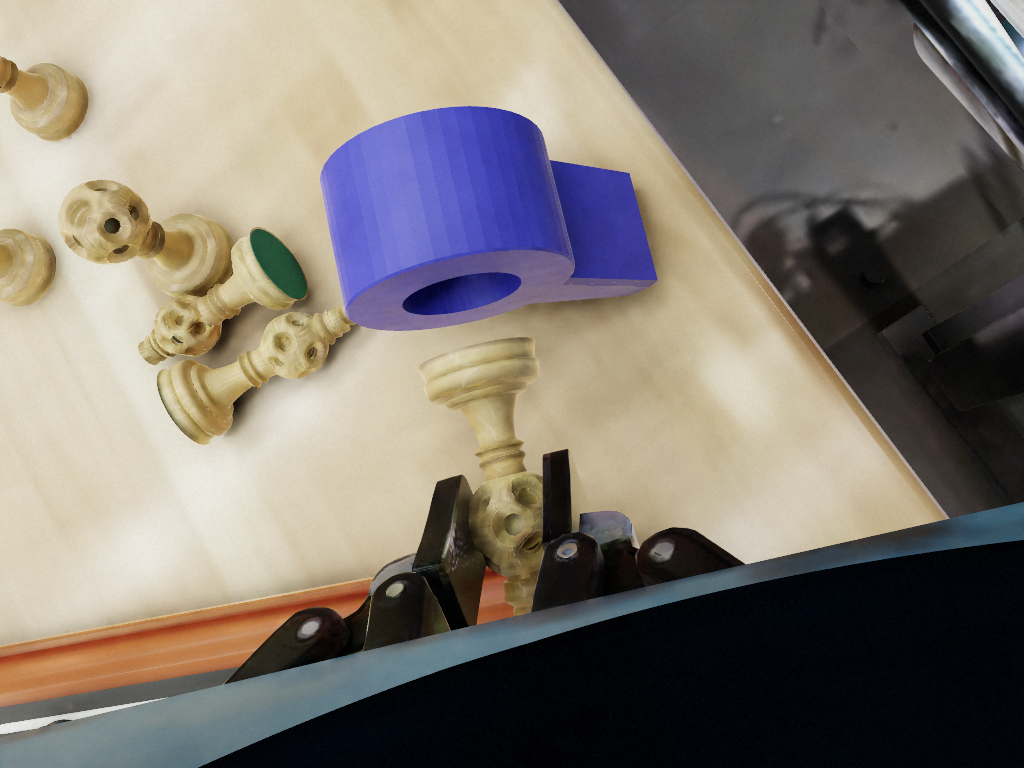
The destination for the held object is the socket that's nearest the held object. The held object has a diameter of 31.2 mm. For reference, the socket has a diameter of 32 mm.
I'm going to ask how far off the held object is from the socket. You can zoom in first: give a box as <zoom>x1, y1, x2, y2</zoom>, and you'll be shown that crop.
<zoom>260, 180, 700, 620</zoom>
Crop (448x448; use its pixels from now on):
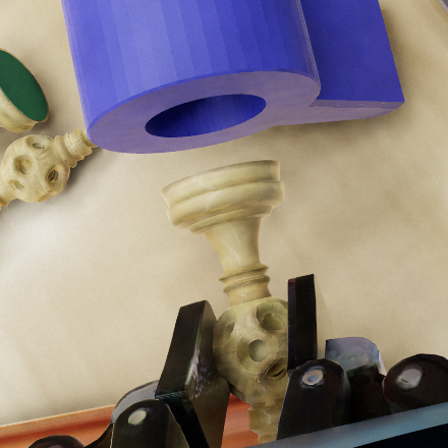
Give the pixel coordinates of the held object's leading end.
[220, 178]
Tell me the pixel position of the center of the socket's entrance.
[206, 117]
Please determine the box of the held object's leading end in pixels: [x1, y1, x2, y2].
[160, 160, 279, 196]
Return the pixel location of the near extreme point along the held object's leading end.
[218, 167]
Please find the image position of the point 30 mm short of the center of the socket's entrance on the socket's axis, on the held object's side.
[230, 228]
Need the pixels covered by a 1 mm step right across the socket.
3.9
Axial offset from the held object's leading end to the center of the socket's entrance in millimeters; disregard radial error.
17.2 mm
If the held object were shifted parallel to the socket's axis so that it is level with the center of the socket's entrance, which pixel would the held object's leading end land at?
[206, 115]
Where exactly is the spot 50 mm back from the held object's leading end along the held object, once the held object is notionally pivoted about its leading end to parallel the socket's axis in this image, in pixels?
[264, 375]
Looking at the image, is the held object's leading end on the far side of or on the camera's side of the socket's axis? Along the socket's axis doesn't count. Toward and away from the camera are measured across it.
Camera's side
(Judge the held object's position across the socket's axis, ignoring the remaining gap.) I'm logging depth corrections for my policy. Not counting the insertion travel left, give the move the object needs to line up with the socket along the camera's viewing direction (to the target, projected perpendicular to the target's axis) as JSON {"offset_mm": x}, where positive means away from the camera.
{"offset_mm": 1.7}
